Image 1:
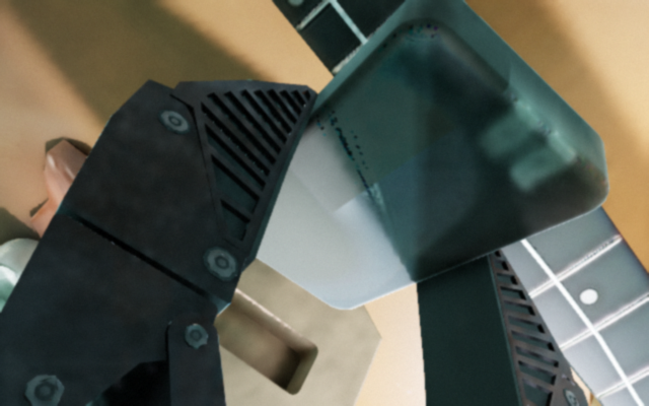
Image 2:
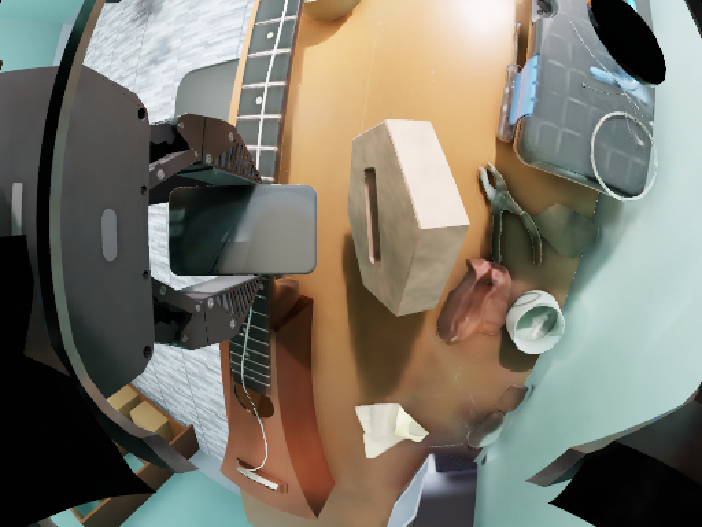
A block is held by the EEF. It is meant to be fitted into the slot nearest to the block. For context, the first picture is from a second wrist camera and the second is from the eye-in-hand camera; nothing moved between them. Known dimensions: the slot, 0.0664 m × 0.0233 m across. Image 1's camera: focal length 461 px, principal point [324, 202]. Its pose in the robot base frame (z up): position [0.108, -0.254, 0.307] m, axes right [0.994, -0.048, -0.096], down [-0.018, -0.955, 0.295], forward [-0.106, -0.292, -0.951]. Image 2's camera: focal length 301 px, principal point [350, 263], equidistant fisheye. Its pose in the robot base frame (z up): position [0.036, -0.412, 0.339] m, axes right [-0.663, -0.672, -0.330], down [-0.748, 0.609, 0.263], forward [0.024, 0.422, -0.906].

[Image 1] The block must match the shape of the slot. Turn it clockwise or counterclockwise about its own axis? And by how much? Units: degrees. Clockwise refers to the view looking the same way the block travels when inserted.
clockwise, 7°
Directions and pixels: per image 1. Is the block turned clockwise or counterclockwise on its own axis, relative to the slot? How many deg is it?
counterclockwise, 7°
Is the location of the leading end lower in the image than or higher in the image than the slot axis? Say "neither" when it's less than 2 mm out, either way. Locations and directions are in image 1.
higher
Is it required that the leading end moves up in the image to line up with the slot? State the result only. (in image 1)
no
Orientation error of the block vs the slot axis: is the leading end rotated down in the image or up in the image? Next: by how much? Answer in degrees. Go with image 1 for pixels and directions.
0°
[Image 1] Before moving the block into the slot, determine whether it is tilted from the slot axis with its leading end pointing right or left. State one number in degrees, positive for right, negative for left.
-7
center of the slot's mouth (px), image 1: [244, 327]
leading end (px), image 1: [285, 254]
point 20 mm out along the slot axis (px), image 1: [261, 315]
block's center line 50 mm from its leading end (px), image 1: [368, 198]
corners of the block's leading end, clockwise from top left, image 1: [234, 195], [347, 273], [335, 311], [212, 231]
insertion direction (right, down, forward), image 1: [-0.44, 0.44, 0.78]
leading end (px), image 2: [315, 229]
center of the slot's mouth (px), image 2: [372, 217]
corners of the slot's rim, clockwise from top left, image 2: [363, 168], [375, 166], [381, 269], [369, 261]
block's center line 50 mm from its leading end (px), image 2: [244, 230]
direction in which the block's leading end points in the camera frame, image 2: [0.98, -0.01, 0.21]
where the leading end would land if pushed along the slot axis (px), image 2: [364, 224]
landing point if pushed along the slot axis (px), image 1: [254, 283]
